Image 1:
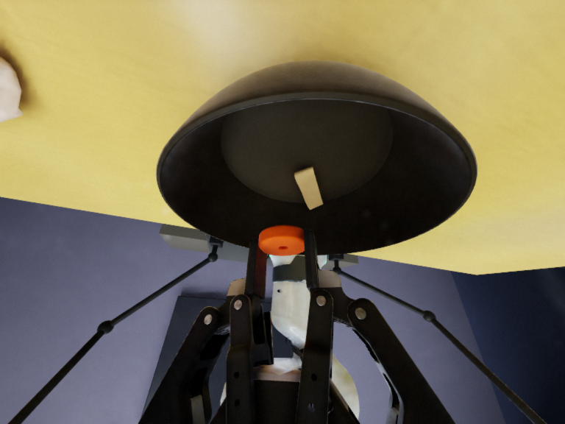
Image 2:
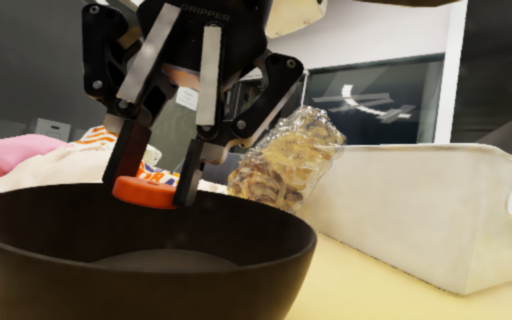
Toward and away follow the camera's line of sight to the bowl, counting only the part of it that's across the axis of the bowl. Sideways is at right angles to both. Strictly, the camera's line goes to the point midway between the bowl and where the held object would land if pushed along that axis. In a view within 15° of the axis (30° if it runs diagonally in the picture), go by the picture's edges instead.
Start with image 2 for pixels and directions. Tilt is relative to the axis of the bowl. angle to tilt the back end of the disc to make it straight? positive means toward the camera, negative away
+2°
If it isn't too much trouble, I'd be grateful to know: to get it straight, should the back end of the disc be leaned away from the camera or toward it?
Toward
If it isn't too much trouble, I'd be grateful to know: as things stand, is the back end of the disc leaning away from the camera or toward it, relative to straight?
Away
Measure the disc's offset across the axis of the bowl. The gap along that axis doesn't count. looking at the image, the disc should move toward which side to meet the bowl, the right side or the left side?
the right side
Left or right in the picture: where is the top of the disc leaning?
Right
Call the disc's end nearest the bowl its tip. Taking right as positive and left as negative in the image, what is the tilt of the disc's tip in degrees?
-7°
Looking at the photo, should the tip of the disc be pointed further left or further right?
It should be pointed further right.
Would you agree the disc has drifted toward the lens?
Yes
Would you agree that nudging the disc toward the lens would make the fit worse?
Yes
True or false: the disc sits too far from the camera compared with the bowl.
False
